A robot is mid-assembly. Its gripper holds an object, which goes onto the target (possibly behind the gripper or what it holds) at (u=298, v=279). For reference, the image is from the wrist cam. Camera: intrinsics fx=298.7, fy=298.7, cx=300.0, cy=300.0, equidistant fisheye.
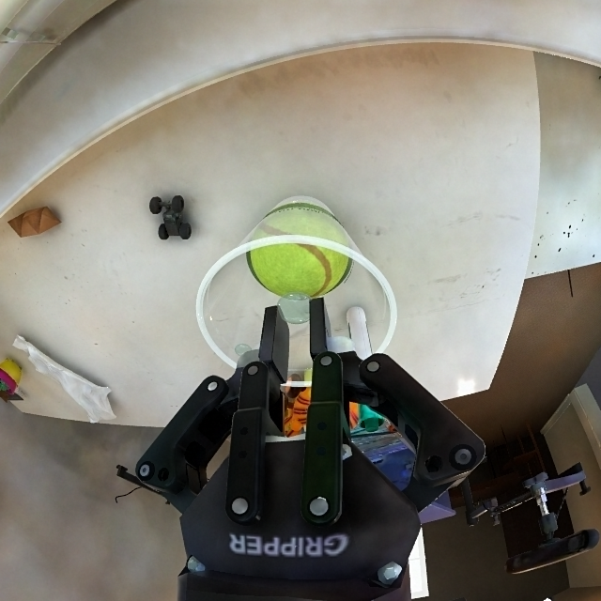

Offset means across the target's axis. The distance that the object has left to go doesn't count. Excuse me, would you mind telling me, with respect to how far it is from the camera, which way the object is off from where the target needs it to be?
Too far from the camera

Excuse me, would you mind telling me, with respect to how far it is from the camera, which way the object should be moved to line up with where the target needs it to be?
Nearer the camera

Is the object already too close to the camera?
No
